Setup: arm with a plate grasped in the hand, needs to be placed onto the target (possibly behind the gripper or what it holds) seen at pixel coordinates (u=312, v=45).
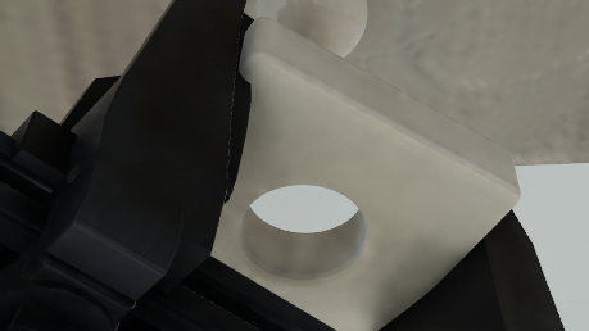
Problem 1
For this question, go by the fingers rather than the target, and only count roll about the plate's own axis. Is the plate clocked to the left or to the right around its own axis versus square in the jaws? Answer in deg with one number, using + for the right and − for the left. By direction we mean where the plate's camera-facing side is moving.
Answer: -9
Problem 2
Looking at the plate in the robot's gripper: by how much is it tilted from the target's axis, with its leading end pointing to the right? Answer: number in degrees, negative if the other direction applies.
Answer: +1
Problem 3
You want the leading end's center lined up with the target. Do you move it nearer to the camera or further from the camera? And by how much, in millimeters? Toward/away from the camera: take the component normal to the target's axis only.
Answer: 0.0 mm
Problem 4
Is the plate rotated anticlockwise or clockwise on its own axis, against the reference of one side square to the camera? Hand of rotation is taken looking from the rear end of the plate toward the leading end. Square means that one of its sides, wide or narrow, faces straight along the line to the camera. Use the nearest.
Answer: clockwise
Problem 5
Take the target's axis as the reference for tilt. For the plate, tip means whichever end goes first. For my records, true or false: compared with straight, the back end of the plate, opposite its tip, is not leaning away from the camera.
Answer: True
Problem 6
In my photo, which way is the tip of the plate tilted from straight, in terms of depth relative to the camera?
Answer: Away from the camera
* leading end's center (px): (307, 187)
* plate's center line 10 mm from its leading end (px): (305, 235)
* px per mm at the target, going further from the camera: 4.5
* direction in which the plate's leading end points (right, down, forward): [-0.03, -0.56, 0.83]
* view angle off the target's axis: 39°
